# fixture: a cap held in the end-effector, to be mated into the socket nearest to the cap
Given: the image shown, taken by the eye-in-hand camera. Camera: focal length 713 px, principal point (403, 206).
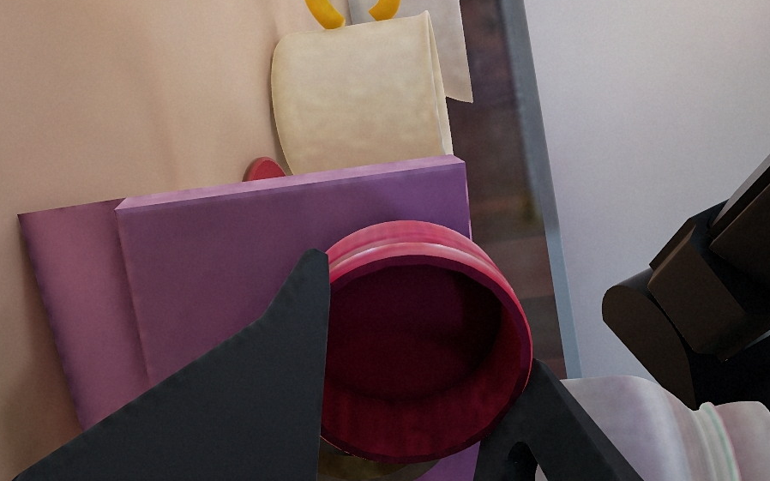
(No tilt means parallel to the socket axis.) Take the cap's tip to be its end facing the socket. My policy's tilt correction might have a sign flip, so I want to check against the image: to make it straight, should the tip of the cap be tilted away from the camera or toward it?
The tip should be tilted away from the camera.

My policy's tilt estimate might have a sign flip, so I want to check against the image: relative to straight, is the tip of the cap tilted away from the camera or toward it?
The tip is tilted toward the camera.

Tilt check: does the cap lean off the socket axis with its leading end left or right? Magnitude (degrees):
right, 7.4 degrees

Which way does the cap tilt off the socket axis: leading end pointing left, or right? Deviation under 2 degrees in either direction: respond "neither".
right

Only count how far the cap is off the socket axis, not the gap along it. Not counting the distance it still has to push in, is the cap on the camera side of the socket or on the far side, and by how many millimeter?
On the camera side, 28.9 mm.

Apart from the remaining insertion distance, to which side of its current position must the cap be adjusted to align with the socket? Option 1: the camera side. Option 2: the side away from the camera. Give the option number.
2

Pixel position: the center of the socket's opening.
(364, 399)

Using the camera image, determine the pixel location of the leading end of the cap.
(402, 313)

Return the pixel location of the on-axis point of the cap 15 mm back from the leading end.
(409, 356)

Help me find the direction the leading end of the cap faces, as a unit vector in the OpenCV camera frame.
[-0.08, -0.36, 0.93]

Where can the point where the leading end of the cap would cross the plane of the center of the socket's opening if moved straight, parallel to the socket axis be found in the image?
(381, 270)
